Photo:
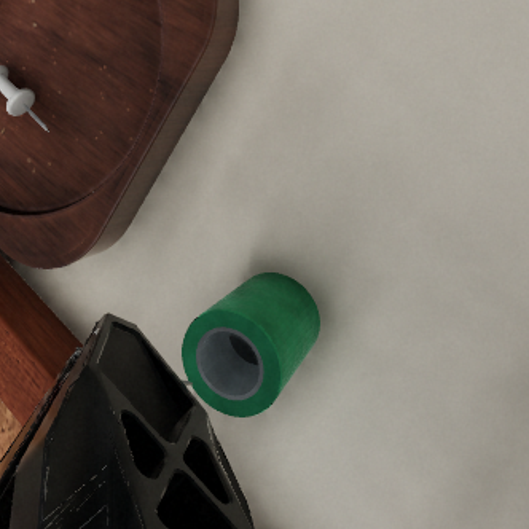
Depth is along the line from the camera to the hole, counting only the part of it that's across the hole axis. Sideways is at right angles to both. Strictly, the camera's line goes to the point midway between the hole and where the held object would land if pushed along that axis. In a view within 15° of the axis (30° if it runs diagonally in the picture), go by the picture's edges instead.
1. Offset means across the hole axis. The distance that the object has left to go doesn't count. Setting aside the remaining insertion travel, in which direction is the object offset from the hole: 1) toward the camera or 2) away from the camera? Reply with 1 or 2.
2
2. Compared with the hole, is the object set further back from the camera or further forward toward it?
Further back
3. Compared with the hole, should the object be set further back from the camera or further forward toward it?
Further forward
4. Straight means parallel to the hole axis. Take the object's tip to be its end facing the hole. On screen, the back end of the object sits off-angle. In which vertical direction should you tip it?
Down
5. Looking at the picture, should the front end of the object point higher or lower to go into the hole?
higher
